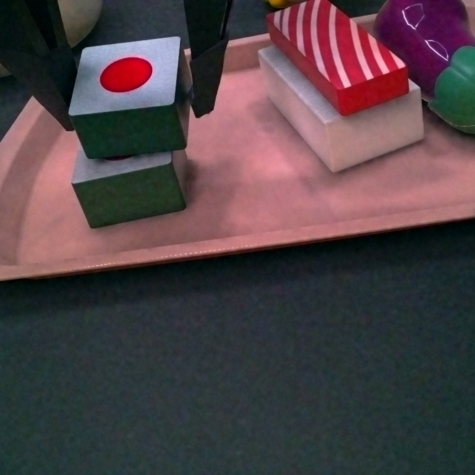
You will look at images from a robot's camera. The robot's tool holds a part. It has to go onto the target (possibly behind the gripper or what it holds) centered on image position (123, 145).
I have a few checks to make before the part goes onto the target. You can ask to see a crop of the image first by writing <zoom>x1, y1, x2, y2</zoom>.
<zoom>30, 50, 270, 290</zoom>
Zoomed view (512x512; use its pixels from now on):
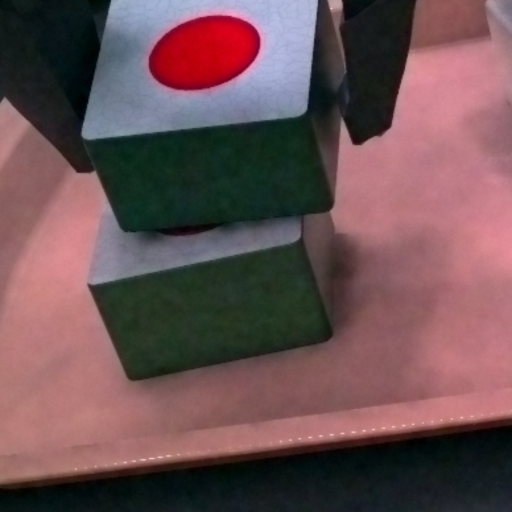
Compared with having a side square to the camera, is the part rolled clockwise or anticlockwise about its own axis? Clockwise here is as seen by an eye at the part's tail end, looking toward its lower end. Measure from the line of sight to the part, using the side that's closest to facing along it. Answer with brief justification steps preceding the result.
Across its lower end, its midline runs from (133, 159) to (341, 137)
Square to the camera, that would run from (134, 181) to (338, 116)
So it's rolled about 18° clockwise
Answer: Clockwise
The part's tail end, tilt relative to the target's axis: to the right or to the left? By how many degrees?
0°
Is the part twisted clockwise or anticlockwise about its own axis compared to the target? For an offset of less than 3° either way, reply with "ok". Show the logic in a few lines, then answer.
Across its lower end, its midline runs from (133, 159) to (341, 137)
Matched to the target, that would run from (132, 166) to (341, 130)
So it's rolled about 6° clockwise
Answer: Clockwise
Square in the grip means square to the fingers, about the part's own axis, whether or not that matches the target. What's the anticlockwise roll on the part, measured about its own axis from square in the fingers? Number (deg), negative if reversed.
0
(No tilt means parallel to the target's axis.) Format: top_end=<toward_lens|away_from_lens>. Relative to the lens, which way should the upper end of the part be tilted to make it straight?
top_end=away_from_lens
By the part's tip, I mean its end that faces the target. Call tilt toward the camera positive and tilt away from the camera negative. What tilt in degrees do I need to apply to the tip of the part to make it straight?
+12°
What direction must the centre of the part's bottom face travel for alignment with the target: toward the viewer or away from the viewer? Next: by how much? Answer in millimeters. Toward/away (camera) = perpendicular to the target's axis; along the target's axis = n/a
Toward, 4.7 mm
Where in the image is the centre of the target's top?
(199, 202)
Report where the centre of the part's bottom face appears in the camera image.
(236, 148)
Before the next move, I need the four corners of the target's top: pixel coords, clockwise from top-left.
(108, 169), (306, 126), (302, 240), (82, 286)
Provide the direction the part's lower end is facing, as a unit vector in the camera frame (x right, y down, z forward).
[0.15, 0.63, 0.76]
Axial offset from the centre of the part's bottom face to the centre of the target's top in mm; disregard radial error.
5.1 mm
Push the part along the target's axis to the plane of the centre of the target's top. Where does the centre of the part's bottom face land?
(245, 173)
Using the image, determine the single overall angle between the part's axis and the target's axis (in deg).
12°
